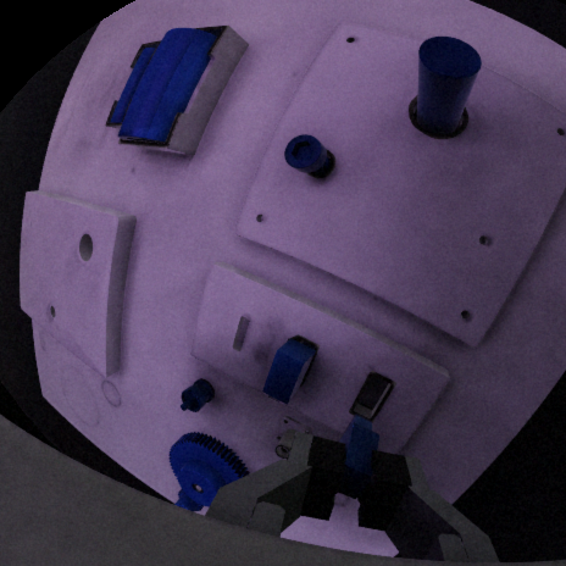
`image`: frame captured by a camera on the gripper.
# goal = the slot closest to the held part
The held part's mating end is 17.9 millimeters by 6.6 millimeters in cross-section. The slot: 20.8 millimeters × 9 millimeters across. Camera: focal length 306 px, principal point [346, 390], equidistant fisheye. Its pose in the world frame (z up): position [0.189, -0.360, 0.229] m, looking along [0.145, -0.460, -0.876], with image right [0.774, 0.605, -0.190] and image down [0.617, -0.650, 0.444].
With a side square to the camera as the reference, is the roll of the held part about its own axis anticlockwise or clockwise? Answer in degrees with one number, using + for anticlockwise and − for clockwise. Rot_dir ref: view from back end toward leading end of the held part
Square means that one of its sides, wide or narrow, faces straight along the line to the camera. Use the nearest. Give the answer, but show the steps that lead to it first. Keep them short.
Across its leading end, its midline runs from [343, 432] to [359, 440]
Square to the camera, that would run from [342, 436] to [360, 436]
So it's rolled about 28° clockwise
Final answer: -28
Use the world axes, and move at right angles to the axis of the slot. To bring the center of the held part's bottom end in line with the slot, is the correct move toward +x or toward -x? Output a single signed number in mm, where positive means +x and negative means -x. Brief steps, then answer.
Move to the right ≈ 3.5 mm, along [0.90, 0.44, 0.00]
Move further from the camera ≈ -0.3 mm, along [0.44, -0.90, 0.00]
x: 3.5 × 0.9 + -0.3 × 0.44 = 3.0 mm
Final answer: 3.0
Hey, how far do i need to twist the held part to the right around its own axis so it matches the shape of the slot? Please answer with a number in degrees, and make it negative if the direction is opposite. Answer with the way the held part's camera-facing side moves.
-3
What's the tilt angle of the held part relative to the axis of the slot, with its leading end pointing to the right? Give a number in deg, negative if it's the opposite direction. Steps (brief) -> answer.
Leading end at [351, 436]
20 mm back along its center line: [350, 470]
If it were straight, that would be at [339, 473]
The difference has a component of 9.7 px to the right
At about 3.34 px/mm, that's 9.7 / 3.34 = 2.9 mm
Its back end leans asin(2.9 / 20) = 8° that way, so its leading end points to the left
Final answer: -8
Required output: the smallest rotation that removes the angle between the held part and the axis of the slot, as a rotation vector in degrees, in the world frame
[9, -5, 0]
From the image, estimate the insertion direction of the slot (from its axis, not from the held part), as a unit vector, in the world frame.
[0.00, 0.00, -1.00]
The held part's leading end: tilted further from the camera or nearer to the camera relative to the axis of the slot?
further
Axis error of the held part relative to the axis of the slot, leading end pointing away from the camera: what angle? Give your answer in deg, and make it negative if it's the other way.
6
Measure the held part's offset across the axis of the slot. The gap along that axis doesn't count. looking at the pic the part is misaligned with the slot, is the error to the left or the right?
to the left
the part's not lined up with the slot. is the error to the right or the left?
to the left
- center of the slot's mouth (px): [371, 398]
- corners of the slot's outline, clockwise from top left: [373, 374], [391, 384], [370, 420], [352, 411]
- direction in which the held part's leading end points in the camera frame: [0.02, -0.38, 0.92]
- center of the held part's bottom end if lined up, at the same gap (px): [361, 438]
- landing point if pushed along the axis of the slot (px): [363, 396]
